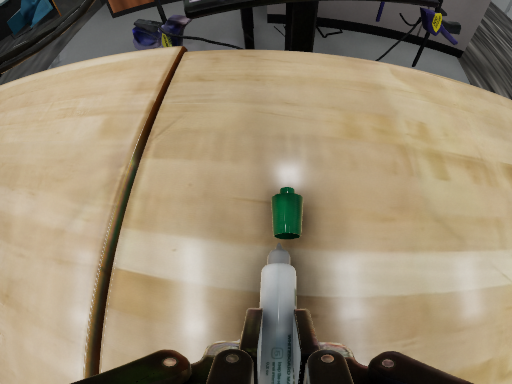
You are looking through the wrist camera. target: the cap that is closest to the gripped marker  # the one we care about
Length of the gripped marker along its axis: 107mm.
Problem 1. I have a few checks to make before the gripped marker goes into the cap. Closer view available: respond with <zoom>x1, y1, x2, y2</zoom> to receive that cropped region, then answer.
<zoom>220, 210, 340, 330</zoom>
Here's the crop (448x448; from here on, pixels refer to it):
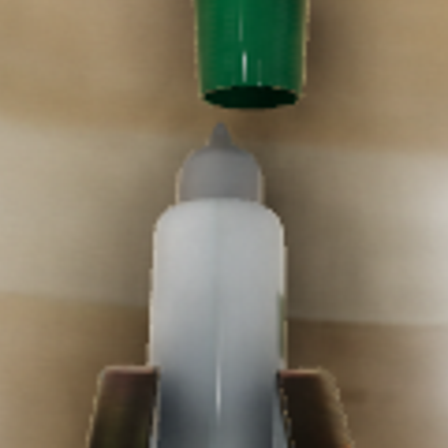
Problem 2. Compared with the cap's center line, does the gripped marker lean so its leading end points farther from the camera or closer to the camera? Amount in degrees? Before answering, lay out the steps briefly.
If it were straight, the gripped marker would be seen about 77° from end-on
It's seen about 62° from end-on
Its tail end leans 77 - 62 = 15° closer to the camera, so its leading end points farther from the camera
Answer: 15° farther
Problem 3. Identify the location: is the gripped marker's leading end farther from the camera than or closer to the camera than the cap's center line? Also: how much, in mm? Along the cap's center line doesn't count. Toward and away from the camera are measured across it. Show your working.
Leading end at (220, 123), cap at (250, 98)
Gap along the axis ≈ 3.3 mm
Pushed straight in, it lands at (220, 101)
Its miss has a component of 3.5 px farther from the camera
Scale that way ≈ 1.67 px/mm
Offset = 3.5 / 1.67 = 2.1 mm
Answer: 2.1 mm farther
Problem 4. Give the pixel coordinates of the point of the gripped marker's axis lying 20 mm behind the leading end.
(218, 253)
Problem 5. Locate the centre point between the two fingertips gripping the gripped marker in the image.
(214, 432)
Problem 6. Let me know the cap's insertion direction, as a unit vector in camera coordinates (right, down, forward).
[0.04, -0.92, 0.40]
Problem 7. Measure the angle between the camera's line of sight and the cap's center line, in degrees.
76
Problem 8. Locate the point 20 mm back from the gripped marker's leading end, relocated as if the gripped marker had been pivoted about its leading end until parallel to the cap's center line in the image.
(217, 261)
